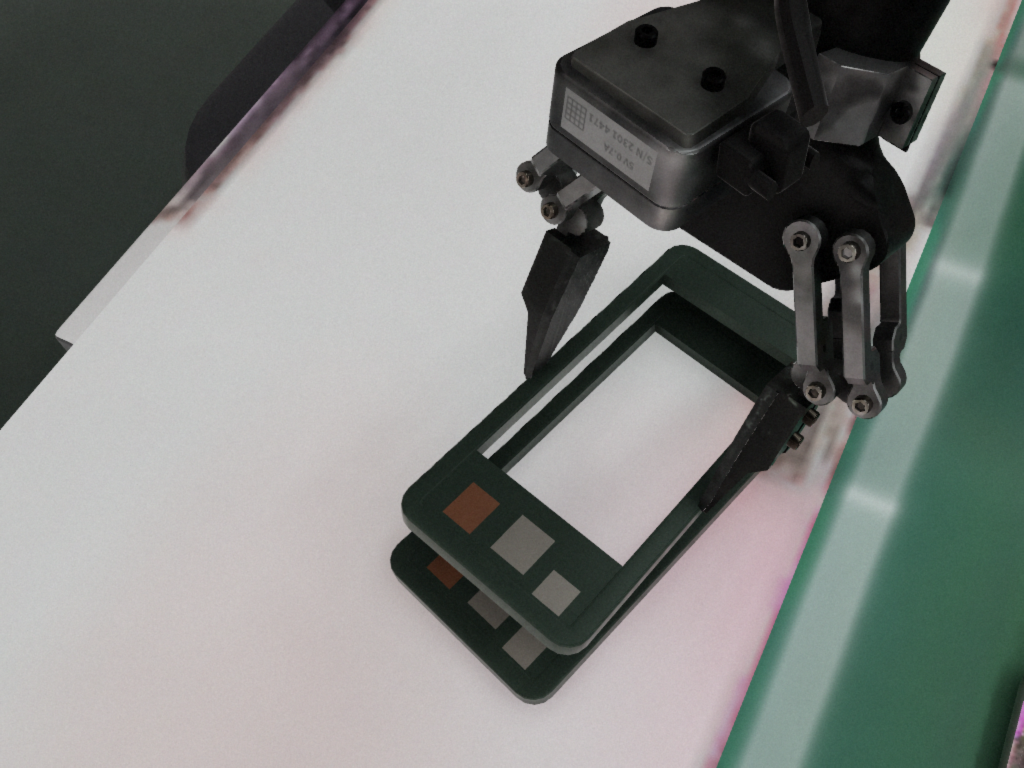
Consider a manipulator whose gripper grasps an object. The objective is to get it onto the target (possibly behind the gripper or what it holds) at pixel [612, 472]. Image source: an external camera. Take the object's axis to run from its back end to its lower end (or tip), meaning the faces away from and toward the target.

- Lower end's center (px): (631, 427)
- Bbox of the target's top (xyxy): [378, 281, 832, 712]
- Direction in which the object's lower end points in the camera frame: [-0.06, 0.57, 0.82]
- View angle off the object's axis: 34 deg

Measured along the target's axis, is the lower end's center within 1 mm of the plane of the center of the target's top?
No
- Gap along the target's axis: 19.6 mm
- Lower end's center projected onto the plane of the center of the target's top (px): (629, 452)

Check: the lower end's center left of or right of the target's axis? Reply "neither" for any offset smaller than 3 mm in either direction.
Right

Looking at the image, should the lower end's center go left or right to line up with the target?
Left

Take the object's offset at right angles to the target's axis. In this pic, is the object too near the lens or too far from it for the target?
Too far

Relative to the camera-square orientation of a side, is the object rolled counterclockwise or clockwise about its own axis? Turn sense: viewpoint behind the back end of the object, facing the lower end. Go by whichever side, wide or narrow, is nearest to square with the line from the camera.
Clockwise

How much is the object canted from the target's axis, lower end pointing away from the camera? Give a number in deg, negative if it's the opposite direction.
-5

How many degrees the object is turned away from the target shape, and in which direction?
3° counterclockwise
